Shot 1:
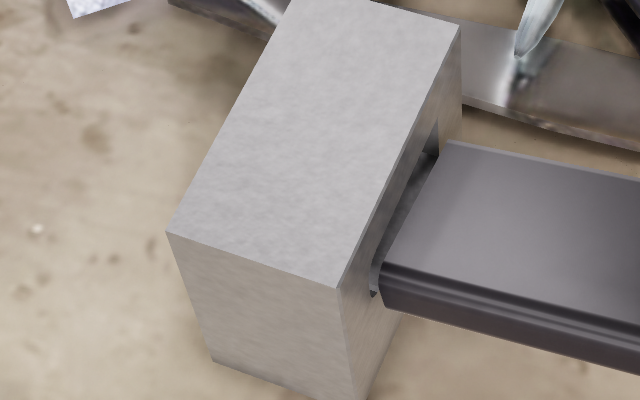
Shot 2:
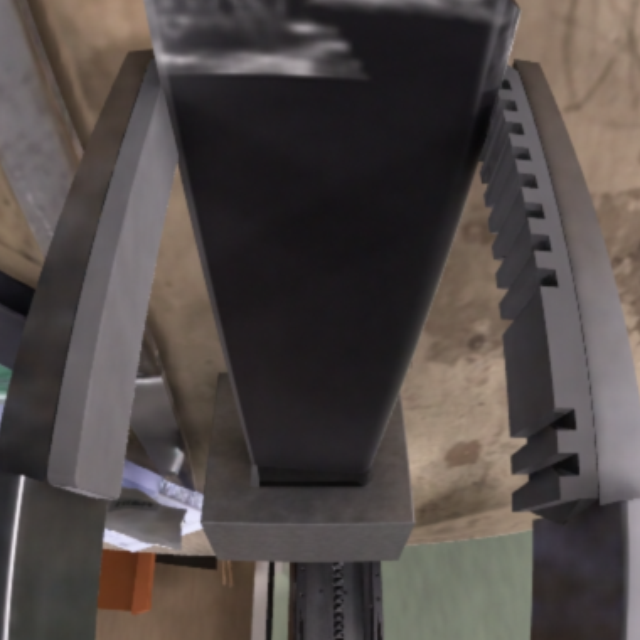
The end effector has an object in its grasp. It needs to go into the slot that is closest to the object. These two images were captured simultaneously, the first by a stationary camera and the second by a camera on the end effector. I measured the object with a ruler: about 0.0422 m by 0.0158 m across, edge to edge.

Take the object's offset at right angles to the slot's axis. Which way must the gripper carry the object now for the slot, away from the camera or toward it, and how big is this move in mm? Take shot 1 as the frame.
Toward the camera, 4.2 mm.
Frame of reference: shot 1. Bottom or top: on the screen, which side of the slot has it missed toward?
bottom
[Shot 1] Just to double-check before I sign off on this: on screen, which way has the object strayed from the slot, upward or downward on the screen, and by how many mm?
Downward, 2.7 mm
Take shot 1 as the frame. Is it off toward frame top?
No
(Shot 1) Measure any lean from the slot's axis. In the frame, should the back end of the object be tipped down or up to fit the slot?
down
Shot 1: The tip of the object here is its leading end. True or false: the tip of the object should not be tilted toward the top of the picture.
False
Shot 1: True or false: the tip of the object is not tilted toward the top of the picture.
True
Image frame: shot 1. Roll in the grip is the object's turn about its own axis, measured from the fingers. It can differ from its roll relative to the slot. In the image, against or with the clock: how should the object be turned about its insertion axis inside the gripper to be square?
against the clock
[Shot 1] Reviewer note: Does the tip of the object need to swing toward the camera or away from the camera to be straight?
The tip needs to swing 10° toward the camera.
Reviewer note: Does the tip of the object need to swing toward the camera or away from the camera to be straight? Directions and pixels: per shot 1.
The tip needs to swing 10° toward the camera.
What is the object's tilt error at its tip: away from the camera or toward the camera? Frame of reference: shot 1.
The tip is off by 10° away from the camera.
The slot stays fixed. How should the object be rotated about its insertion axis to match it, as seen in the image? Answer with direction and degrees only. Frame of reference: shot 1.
counterclockwise 4 degrees
